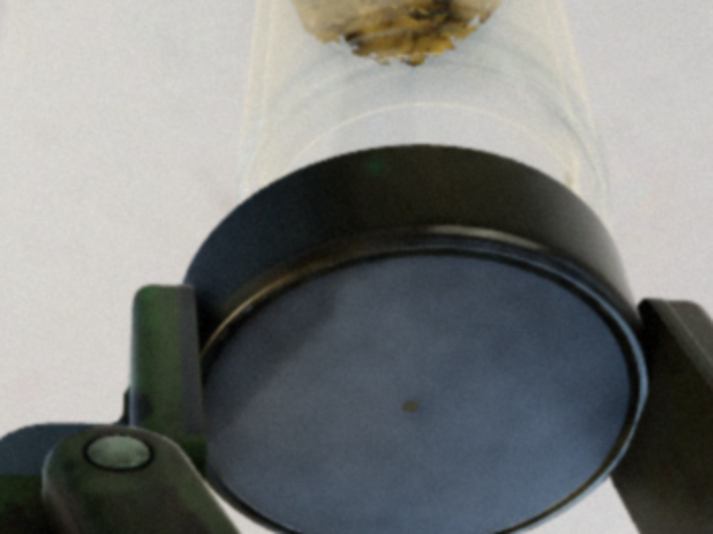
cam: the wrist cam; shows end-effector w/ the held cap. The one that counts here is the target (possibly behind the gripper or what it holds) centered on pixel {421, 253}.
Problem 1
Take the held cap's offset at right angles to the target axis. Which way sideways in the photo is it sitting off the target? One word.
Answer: left

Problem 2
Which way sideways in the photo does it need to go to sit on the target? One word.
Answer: right

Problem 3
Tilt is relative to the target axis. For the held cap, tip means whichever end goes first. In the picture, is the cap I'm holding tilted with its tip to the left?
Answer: Yes

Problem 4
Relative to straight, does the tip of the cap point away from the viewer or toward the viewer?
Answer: toward

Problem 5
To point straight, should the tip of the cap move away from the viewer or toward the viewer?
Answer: away

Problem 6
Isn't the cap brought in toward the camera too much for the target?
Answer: Yes
